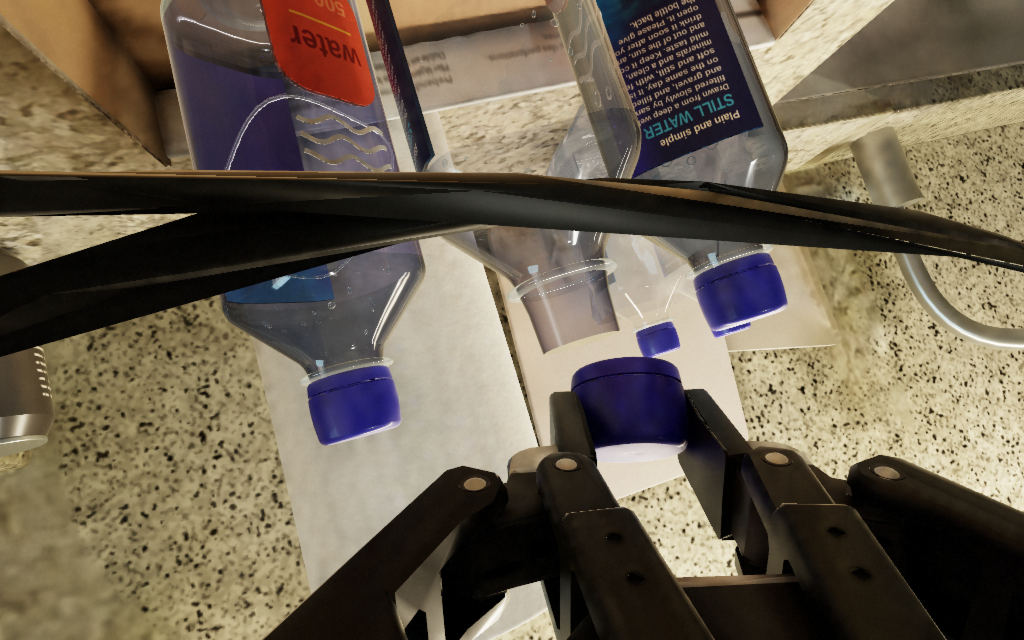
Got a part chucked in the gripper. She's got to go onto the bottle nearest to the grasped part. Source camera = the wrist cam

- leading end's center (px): (624, 374)
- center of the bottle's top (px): (581, 343)
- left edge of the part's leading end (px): (571, 379)
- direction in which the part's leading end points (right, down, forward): [-0.02, -0.92, 0.40]
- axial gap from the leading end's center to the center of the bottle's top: 11.9 mm
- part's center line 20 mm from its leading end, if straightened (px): (647, 445)
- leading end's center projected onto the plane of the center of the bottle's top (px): (610, 332)
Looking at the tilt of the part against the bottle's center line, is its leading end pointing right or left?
right
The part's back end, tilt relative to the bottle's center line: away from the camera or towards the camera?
towards
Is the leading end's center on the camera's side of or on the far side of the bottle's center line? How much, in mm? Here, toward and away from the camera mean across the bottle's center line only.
Can't tell exactly from this view: probably between 16.0 mm to the camera's side and 1.0 mm to the camera's side. I'd look again from closer, or from another side.
